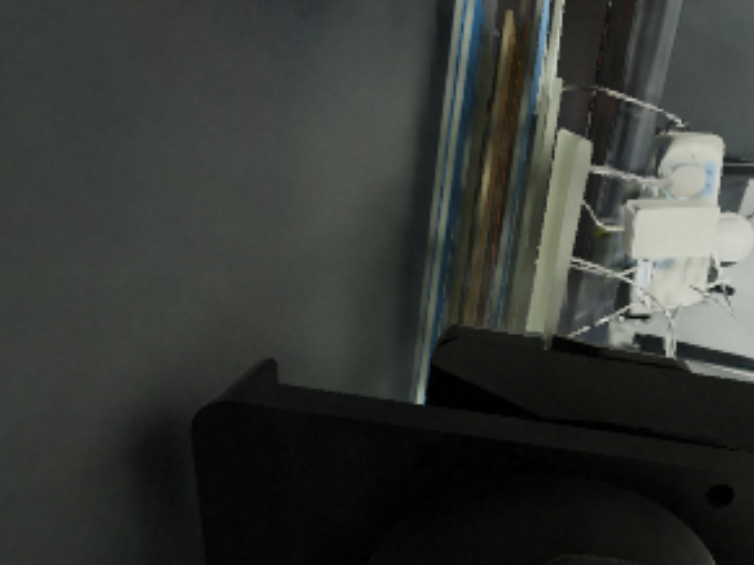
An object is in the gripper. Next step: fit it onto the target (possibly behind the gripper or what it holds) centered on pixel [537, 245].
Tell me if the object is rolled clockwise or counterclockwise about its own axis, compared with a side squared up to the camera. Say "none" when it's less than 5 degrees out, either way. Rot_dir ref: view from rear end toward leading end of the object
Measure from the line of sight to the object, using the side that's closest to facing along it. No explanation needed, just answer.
Counterclockwise
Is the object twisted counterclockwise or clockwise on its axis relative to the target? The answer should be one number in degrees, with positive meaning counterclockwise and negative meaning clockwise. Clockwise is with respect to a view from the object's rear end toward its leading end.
17
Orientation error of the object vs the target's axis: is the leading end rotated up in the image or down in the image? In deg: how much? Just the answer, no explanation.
0 degrees
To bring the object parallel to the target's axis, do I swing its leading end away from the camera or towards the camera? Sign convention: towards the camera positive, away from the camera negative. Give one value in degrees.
-1
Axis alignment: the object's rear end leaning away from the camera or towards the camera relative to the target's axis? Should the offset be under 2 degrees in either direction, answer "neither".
neither
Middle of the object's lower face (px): x=540, y=280
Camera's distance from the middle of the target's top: 26.3 cm
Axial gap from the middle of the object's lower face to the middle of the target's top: 3.8 mm
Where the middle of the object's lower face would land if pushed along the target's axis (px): x=532, y=279
